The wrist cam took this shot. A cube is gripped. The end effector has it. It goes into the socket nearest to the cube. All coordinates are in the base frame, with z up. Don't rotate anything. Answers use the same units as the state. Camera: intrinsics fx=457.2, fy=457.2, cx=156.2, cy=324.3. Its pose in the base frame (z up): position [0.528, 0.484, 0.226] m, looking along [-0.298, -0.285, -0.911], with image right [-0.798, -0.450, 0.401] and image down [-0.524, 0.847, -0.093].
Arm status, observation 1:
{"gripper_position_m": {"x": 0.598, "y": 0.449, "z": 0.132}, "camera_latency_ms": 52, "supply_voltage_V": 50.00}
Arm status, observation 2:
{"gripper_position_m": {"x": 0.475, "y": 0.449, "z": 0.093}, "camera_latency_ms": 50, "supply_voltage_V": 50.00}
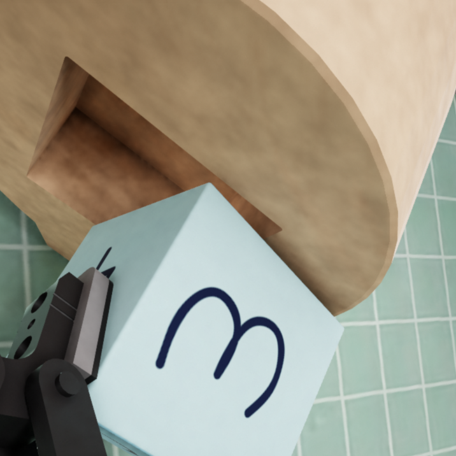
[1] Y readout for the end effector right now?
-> 0.449 m
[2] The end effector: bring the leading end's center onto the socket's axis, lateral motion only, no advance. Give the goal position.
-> {"x": 0.511, "y": 0.449, "z": 0.097}
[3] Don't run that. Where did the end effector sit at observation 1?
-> {"x": 0.598, "y": 0.449, "z": 0.132}
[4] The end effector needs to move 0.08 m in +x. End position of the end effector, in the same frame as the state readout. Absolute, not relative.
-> {"x": 0.555, "y": 0.449, "z": 0.093}
